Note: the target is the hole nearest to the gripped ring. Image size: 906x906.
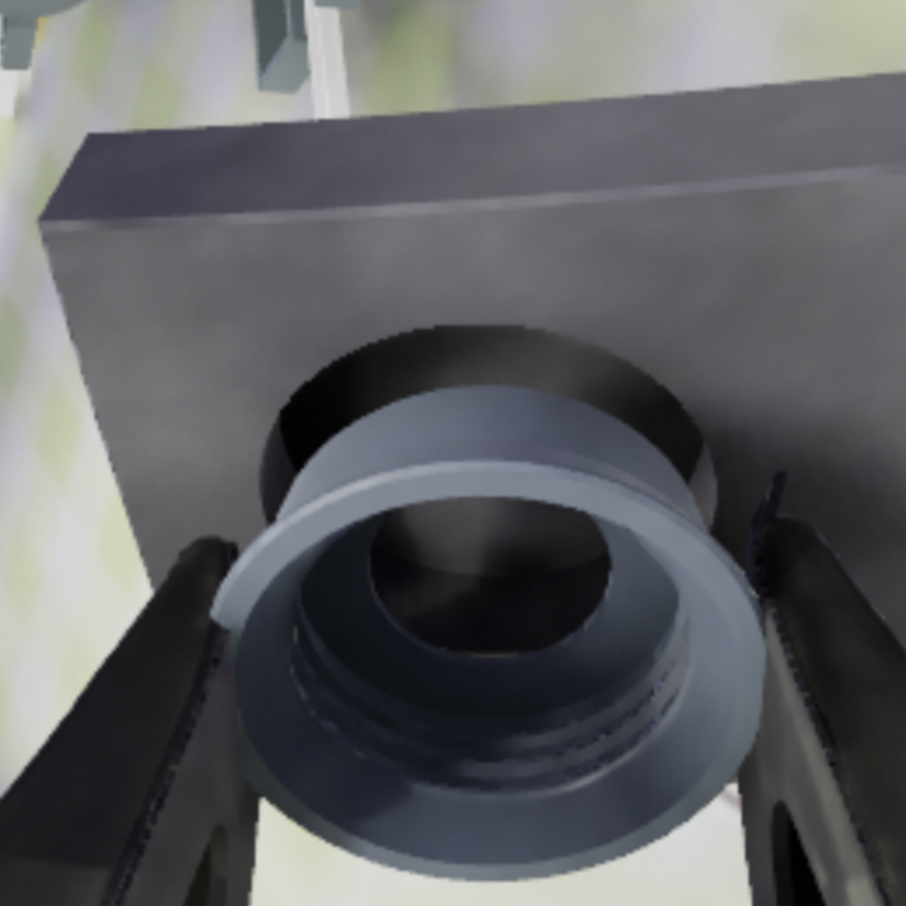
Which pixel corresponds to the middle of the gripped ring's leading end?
[490, 564]

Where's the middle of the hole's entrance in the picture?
[486, 505]

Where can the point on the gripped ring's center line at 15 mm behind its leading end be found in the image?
[486, 697]

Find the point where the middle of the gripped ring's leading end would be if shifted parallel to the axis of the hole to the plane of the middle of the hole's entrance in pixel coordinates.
[493, 506]

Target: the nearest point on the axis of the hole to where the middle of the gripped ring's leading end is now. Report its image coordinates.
[483, 563]

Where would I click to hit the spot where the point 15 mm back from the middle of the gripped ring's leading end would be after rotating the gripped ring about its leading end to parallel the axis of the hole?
[480, 724]

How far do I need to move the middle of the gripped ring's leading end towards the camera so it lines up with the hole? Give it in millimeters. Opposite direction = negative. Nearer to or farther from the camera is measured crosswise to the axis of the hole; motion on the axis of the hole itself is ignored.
0.0

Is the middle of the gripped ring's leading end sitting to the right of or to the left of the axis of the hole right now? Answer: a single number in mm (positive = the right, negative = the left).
0.5

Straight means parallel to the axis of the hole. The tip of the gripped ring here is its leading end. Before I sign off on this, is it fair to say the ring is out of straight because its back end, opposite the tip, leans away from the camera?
No

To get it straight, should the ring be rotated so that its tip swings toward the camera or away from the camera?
Toward the camera

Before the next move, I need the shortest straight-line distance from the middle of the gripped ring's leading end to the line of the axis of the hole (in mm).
0.5 mm
